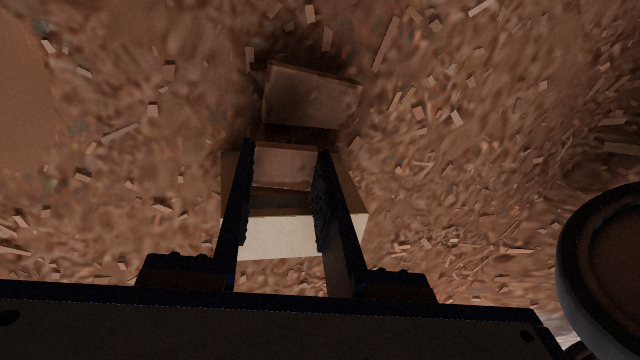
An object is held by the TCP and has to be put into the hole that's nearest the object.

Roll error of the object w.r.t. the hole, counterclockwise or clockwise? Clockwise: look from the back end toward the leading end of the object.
Clockwise
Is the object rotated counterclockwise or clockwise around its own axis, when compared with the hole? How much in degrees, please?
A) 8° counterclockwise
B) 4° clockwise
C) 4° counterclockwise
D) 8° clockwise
D
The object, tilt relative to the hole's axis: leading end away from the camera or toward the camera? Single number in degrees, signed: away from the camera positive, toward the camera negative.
-9
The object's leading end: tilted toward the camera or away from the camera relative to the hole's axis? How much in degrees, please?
Toward, 9°
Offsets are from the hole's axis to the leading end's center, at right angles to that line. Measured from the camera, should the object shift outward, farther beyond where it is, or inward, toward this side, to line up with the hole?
Inward
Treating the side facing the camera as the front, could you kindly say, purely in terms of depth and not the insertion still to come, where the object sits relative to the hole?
Behind it
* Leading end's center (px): (280, 185)
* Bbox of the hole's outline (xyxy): [243, 194, 313, 209]
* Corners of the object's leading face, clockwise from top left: (251, 180), (309, 184), (310, 191), (250, 187)
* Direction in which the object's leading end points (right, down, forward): [-0.13, 0.89, 0.44]
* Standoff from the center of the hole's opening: 9.4 mm
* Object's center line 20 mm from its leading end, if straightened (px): (283, 155)
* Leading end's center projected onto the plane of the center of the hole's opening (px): (279, 199)
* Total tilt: 9°
